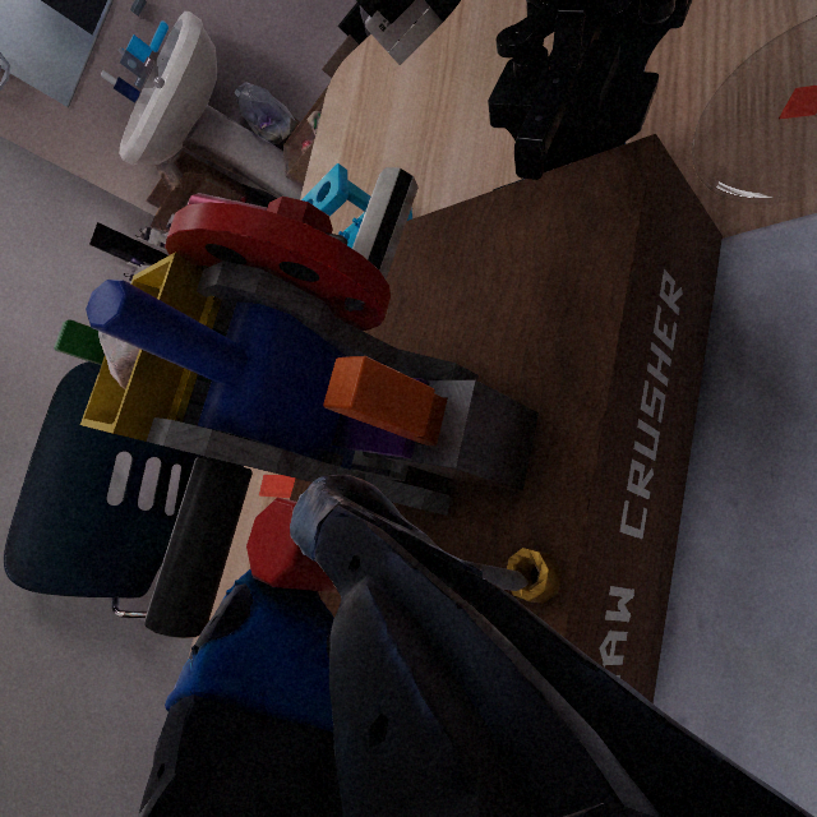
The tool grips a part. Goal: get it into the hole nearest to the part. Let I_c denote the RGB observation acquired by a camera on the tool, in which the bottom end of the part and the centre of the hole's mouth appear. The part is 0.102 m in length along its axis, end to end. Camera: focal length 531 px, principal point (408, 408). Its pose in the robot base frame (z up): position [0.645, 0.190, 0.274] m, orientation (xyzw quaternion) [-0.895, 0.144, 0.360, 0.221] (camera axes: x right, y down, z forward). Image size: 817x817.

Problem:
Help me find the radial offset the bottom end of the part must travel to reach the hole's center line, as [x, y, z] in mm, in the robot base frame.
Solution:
[-0.8, 3.1, 0.0]
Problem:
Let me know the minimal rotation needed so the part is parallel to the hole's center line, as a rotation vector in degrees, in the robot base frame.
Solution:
[-2, -7, 0]
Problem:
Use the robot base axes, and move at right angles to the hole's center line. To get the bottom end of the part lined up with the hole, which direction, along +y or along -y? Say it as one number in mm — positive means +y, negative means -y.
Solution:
3.1
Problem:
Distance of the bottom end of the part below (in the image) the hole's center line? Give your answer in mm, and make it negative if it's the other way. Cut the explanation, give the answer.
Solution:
2.6
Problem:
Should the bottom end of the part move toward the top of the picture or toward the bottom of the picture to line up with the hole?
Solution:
Up
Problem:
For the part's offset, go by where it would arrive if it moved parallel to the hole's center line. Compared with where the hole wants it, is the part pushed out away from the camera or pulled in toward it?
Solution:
Pulled in
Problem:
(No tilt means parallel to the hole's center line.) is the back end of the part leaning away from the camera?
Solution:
no
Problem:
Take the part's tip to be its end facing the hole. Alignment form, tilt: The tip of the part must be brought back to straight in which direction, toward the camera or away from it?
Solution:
The tip must be brought back 7° toward the camera.
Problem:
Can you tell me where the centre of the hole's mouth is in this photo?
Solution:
(525, 573)
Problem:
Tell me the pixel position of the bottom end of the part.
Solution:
(525, 582)
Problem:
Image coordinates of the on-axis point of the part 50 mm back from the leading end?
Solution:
(436, 567)
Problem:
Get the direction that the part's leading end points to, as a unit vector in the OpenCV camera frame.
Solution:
[0.61, 0.31, 0.73]
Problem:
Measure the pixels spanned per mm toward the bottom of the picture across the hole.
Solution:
3.2
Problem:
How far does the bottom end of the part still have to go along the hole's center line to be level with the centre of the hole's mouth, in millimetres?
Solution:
2.6 mm
